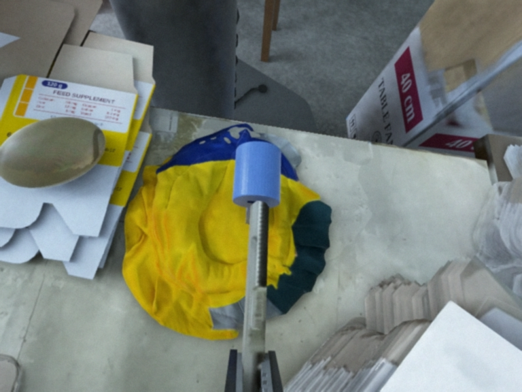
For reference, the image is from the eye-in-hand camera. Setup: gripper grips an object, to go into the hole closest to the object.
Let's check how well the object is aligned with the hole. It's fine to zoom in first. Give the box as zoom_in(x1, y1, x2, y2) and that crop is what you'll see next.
zoom_in(210, 180, 310, 280)
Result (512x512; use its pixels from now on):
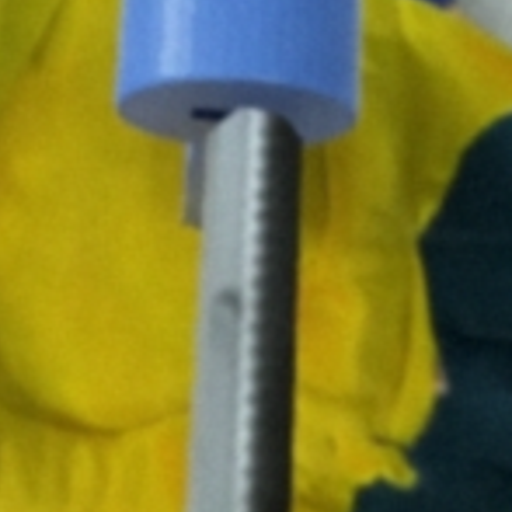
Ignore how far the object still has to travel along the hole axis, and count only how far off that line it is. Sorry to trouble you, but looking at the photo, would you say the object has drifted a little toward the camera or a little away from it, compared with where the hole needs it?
toward
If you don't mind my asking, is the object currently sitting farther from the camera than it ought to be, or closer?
closer
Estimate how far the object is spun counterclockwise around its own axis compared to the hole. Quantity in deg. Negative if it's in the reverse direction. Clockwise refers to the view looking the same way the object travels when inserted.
-15
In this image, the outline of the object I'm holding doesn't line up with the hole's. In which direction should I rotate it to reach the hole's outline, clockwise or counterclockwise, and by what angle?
Counterclockwise, 15°.
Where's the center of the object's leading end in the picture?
[256, 116]
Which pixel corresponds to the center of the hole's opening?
[236, 116]
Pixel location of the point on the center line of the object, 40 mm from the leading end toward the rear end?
[240, 466]
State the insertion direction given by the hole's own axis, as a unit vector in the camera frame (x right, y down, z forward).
[0.04, -0.95, 0.31]
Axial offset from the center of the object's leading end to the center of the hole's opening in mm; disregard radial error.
2 mm
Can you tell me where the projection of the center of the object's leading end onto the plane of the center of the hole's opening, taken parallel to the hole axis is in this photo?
[256, 98]
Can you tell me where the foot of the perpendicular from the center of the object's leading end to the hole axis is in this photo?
[235, 134]
